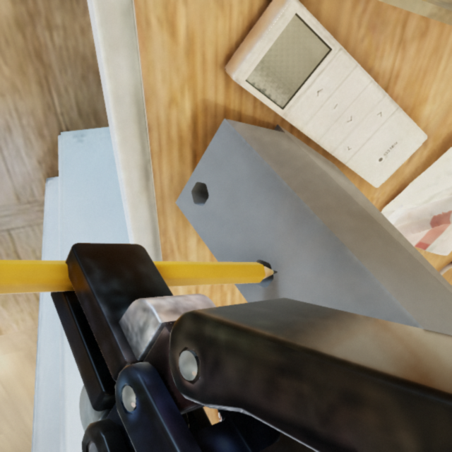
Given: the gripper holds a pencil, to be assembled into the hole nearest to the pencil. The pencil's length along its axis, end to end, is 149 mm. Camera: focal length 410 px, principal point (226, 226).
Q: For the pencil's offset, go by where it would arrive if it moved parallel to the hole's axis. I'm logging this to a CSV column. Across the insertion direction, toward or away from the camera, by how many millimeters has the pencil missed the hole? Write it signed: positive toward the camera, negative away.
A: 7.9

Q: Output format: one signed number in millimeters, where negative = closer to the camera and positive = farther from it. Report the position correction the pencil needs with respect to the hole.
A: 7.9

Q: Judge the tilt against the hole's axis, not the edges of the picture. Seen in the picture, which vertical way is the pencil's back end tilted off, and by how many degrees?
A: Up, 6.2°

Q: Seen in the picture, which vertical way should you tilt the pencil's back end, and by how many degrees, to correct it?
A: Down, 6.2°

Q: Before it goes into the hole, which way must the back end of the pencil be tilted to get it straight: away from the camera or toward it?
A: The back end must be tilted 1.6° toward the camera.

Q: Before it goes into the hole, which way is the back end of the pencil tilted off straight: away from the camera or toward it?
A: The back end is tilted 1.6° away from the camera.
